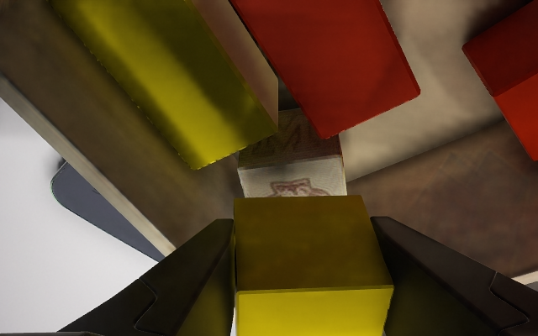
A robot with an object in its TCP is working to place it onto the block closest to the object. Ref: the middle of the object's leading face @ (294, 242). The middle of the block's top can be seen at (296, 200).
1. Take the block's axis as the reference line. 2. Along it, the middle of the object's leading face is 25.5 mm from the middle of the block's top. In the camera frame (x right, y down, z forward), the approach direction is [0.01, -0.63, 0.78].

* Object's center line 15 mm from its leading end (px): (302, 291)
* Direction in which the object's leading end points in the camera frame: [-0.08, -0.58, 0.81]
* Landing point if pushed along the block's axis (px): (291, 174)
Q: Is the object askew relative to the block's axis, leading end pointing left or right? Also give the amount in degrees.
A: 6° left
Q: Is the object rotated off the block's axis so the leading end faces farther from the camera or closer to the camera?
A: Farther
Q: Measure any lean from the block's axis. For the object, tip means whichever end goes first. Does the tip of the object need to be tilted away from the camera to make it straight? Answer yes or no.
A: no
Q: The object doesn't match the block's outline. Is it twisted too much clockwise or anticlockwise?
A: clockwise
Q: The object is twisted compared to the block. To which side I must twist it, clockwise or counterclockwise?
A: Counterclockwise
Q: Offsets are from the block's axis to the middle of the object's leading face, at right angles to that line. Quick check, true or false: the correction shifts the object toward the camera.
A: False
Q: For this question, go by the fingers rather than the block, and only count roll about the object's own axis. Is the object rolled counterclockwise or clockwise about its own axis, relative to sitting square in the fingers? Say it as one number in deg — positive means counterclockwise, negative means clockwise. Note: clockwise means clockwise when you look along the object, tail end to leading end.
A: -2
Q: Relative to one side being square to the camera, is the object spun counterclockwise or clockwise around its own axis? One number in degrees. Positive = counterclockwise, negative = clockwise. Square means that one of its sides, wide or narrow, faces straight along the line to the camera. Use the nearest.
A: -11
